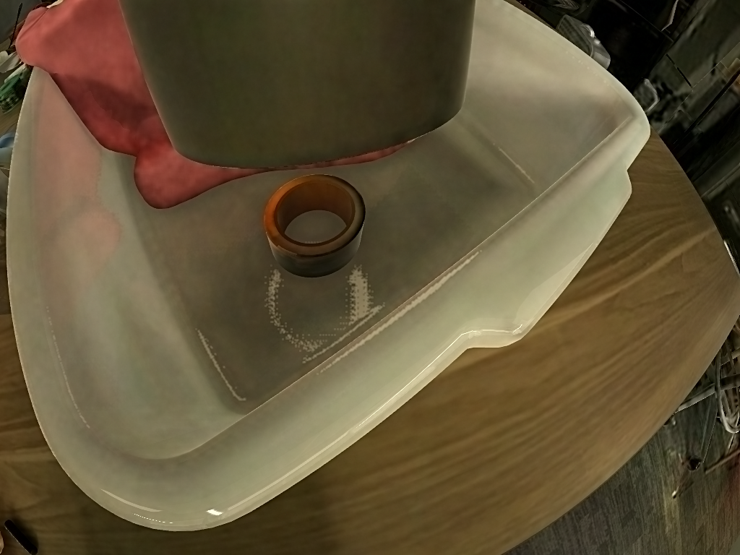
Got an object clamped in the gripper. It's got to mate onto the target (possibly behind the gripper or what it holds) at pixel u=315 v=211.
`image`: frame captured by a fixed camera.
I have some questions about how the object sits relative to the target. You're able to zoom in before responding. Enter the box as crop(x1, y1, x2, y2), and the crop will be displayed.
crop(60, 0, 490, 430)
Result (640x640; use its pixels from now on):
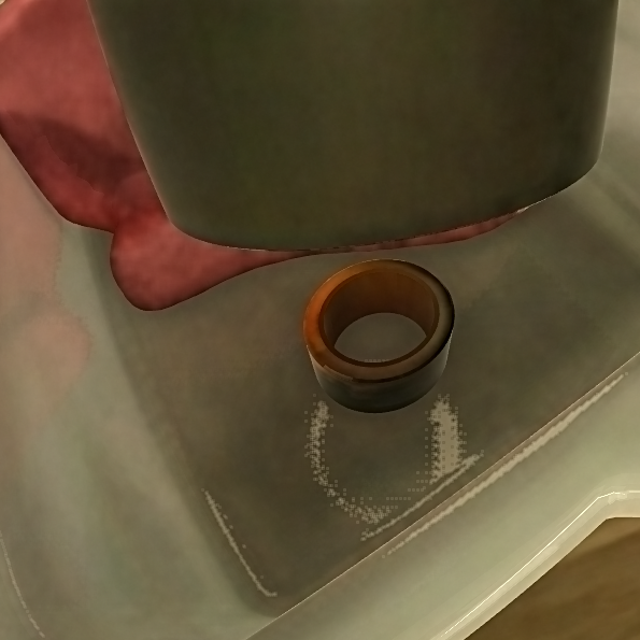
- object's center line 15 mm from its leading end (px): [364, 56]
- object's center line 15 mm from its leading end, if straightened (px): [375, 61]
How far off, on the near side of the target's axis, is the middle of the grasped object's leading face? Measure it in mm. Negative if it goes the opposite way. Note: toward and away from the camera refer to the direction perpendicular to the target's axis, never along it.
0.4
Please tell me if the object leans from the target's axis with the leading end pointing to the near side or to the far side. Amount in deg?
near side, 13°
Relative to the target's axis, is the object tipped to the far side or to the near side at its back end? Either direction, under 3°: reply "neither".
far side
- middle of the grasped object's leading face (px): [374, 127]
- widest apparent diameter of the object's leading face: 442 px
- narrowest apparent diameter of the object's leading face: 169 px
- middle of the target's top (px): [379, 315]
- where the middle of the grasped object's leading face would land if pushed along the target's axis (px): [379, 316]
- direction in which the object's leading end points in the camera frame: [0.04, 0.58, 0.82]
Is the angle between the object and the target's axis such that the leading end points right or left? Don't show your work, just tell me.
right
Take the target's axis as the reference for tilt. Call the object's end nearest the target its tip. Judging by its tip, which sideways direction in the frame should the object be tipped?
Left
